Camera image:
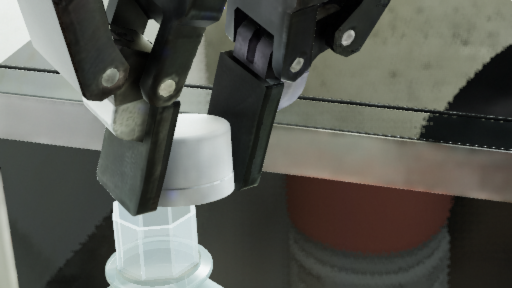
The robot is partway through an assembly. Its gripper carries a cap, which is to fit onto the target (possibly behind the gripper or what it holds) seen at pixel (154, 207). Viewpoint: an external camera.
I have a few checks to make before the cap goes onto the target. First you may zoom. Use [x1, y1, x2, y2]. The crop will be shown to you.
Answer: [70, 38, 320, 288]
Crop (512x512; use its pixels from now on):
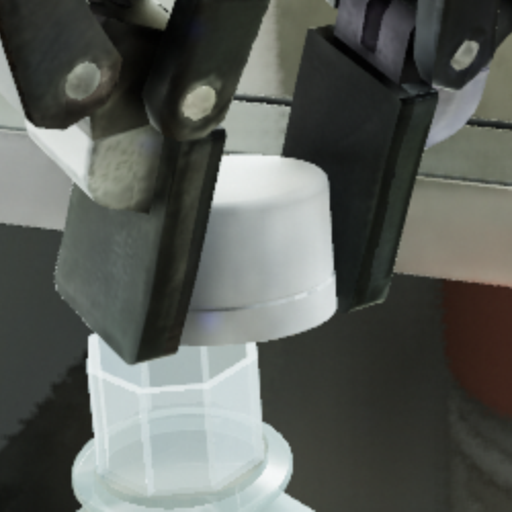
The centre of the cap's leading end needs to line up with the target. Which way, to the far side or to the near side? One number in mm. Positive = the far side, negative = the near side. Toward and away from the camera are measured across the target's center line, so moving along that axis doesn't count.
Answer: -0.6
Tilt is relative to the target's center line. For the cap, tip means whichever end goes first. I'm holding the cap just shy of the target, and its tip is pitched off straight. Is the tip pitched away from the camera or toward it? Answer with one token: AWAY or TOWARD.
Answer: TOWARD
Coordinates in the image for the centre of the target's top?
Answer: (172, 346)
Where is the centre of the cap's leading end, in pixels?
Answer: (228, 314)
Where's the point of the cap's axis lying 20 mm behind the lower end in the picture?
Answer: (219, 178)
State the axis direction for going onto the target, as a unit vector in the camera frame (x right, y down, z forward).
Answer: [0.03, 0.89, 0.46]
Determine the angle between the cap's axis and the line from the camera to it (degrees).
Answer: 73°
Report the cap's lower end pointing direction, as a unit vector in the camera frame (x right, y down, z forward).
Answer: [0.05, 0.97, 0.25]
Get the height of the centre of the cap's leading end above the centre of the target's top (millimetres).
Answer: 4.3 mm
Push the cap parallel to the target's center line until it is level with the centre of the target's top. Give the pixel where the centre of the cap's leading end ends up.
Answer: (230, 340)
